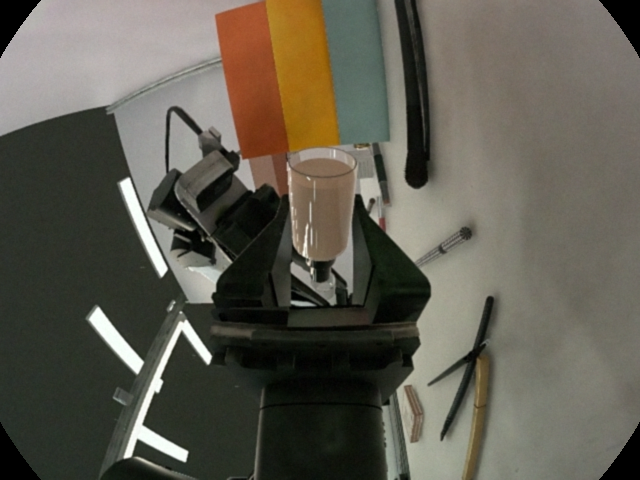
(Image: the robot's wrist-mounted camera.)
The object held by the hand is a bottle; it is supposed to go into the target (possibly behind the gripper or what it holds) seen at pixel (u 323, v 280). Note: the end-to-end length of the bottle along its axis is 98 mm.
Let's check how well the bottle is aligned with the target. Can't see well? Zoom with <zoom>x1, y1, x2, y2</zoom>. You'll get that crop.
<zoom>280, 210, 410, 340</zoom>
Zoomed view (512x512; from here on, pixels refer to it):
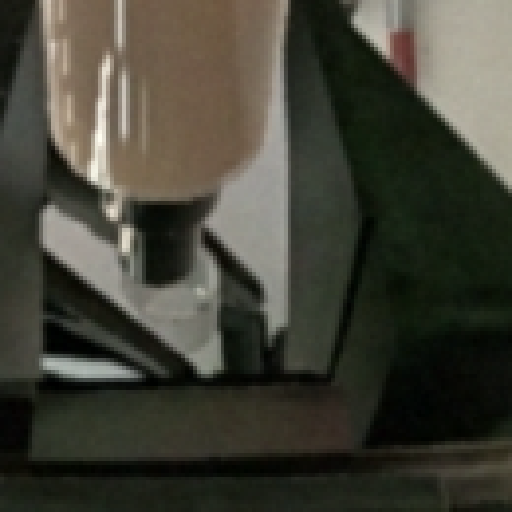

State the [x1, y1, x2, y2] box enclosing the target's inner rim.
[124, 238, 216, 321]

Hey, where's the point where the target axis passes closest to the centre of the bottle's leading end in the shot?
(161, 211)

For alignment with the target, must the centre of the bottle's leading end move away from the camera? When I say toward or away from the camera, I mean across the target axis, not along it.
yes

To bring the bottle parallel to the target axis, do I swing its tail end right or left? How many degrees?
left, 6 degrees

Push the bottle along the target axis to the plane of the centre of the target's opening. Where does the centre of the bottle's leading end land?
(168, 320)

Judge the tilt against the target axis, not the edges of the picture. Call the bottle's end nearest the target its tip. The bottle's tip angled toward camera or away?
toward

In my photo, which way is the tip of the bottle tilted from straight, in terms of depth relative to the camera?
Toward the camera

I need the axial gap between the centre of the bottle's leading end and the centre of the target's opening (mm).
33.8 mm

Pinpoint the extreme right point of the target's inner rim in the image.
(216, 272)

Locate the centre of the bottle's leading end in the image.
(158, 257)

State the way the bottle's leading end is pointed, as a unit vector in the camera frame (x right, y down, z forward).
[-0.01, 0.71, 0.70]

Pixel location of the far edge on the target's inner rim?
(164, 238)

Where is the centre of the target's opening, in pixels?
(170, 279)

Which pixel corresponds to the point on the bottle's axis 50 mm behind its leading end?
(162, 68)

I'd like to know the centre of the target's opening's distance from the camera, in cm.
23.3 cm
